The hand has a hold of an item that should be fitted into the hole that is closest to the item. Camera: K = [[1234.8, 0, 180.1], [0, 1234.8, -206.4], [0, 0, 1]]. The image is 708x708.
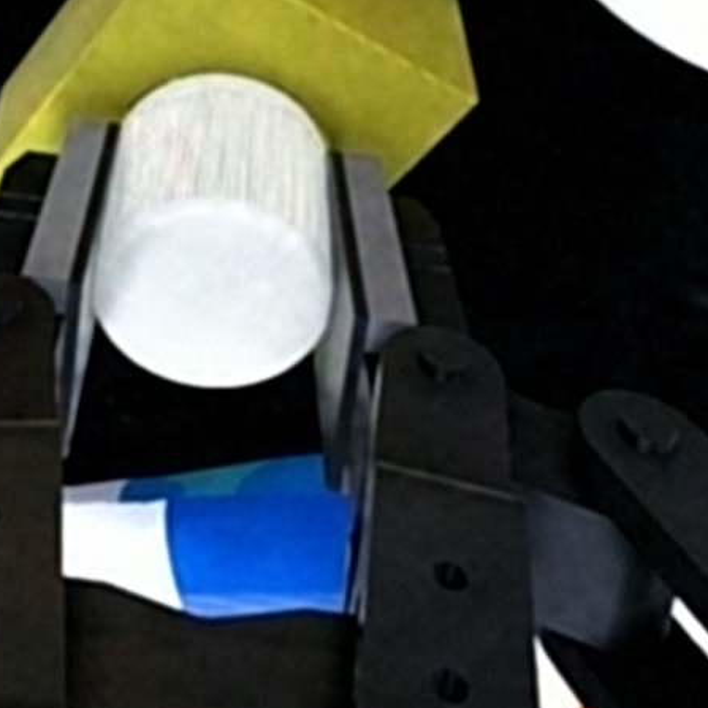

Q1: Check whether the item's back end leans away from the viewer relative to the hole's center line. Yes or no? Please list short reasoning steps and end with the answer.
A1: Leading end at (219, 162)
20 mm back along its center line: (212, 268)
If it were straight, that would be at (213, 280)
The difference has a component of 11.1 px toward the viewer
At about 5.74 px/mm, that's 11.1 / 5.74 = 1.9 mm
Its back end leans asin(1.9 / 20) = 5° that way, so its leading end points away from the viewer
Answer: no

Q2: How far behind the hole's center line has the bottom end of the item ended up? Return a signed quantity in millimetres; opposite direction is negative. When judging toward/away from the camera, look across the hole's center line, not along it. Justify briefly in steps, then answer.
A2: Leading end at (219, 162), hole at (219, 160)
Gap along the axis ≈ 2.5 mm
Pushed straight in, it lands at (220, 149)
Its miss has a component of 11.0 px toward the viewer
Scale that way ≈ 5.38 px/mm
Offset = 11.0 / 5.38 = 2.0 mm
Answer: -2.0
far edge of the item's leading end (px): (215, 245)
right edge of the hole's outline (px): (331, 167)
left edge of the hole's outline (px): (109, 152)
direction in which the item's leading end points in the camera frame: [0.07, -0.37, 0.92]
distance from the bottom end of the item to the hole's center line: 2.1 mm
